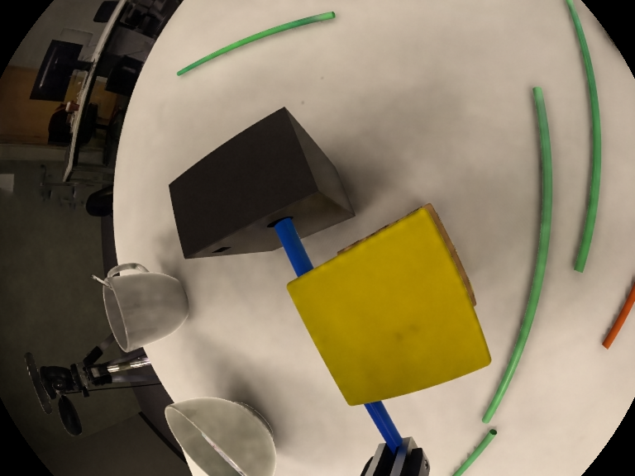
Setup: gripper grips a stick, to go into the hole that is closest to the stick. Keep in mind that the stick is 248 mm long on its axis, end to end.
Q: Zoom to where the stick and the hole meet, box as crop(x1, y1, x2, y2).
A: crop(240, 180, 340, 280)
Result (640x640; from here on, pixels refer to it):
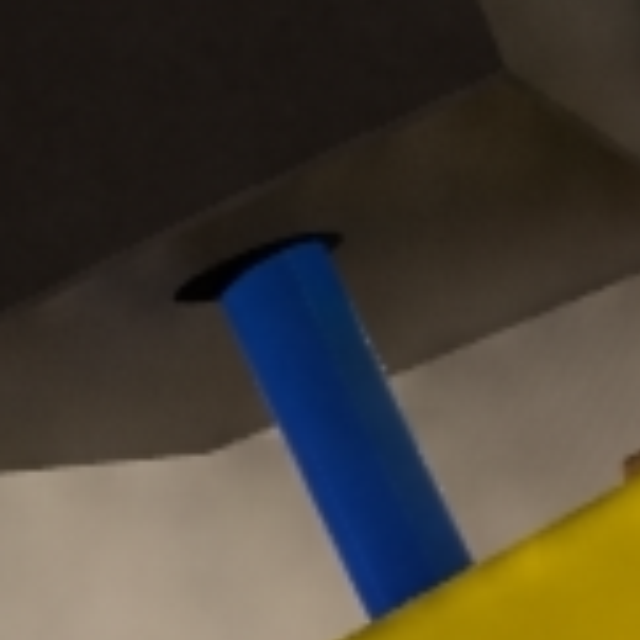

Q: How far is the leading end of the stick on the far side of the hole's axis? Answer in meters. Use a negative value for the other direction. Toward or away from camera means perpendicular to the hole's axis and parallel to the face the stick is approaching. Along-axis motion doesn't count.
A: 0.000

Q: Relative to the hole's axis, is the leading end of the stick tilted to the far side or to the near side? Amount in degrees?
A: 2° to the far side

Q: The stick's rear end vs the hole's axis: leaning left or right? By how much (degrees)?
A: 6° right
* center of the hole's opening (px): x=258, y=268
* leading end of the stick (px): x=271, y=271
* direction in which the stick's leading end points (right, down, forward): [-0.45, -0.88, 0.14]

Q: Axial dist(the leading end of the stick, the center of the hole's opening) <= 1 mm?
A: yes
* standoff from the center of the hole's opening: 0.001 m
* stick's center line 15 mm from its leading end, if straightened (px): x=345, y=478
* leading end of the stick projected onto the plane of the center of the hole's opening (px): x=268, y=263
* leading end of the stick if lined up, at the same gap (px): x=261, y=276
